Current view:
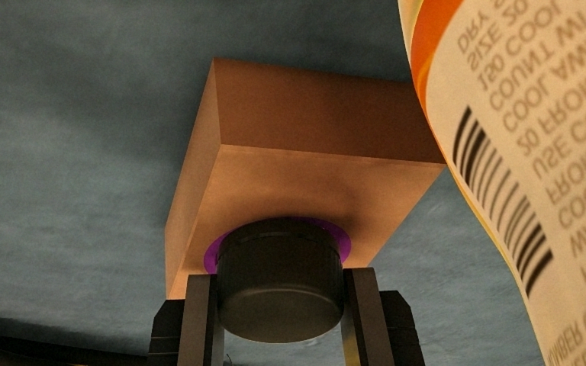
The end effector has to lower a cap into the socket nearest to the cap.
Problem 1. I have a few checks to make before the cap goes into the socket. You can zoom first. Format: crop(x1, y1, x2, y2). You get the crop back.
crop(120, 96, 390, 366)
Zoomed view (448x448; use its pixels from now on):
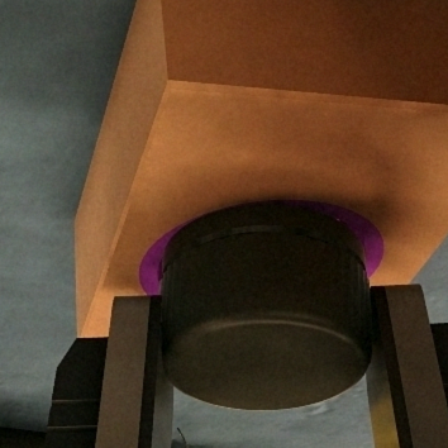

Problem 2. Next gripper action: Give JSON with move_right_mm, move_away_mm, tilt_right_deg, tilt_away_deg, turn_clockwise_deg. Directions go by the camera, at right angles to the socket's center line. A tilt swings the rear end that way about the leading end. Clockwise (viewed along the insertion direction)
{"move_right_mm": -0.3, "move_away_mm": 5.7, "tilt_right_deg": 6, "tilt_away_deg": 4, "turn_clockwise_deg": 0}

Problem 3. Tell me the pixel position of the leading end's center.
(264, 260)

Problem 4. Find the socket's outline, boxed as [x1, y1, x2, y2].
[157, 210, 365, 314]

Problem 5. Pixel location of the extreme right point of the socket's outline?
(366, 251)

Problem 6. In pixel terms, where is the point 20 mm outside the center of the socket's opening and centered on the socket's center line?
(279, 392)

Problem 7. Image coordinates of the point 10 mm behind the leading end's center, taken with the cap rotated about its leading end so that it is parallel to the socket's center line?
(272, 323)

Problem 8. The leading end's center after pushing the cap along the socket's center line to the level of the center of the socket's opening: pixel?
(262, 247)

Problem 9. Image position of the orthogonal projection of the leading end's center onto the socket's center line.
(264, 278)

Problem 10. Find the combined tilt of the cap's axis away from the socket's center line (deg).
7

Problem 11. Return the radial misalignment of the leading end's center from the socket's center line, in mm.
5.7
